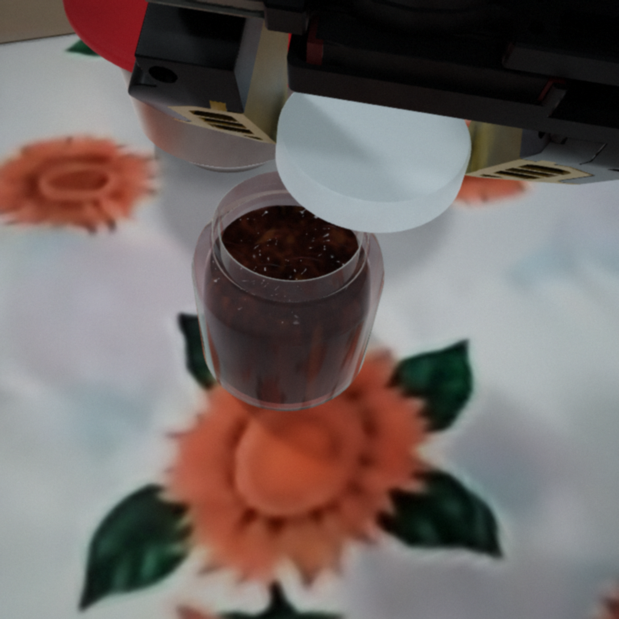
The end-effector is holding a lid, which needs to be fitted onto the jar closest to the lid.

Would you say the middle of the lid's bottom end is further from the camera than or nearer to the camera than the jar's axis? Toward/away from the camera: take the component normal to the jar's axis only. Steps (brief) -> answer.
Leading end at [369, 157], jar at [291, 222]
Gap along the axis ≈ 25.3 mm
Pushed straight on, it lands at [360, 217]
Its miss has a component of 12.8 px further from the camera
Scale that way ≈ 2.21 px/mm
Offset = 12.8 / 2.21 = 5.8 mm
=> further
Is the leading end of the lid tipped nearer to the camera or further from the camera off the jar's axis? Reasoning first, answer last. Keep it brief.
Leading end at [369, 157]
10 mm back along its center line: [374, 133]
If it were straight, that would be at [374, 131]
The difference has a component of 2.0 px nearer to the camera
At about 2.23 px/mm, that's 2.0 / 2.23 = 0.9 mm
Its top leans asin(0.9 / 10) = 5° that way, so its leading end points further from the camera
=> further
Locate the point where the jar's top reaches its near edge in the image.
[282, 284]
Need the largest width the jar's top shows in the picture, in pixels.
159 px
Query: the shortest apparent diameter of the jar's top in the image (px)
114 px
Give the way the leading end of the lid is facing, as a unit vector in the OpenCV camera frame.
[-0.07, 0.52, 0.85]
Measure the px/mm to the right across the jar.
3.1
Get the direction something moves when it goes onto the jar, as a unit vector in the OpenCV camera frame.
[-0.06, 0.60, 0.80]
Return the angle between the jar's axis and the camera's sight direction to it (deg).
44°
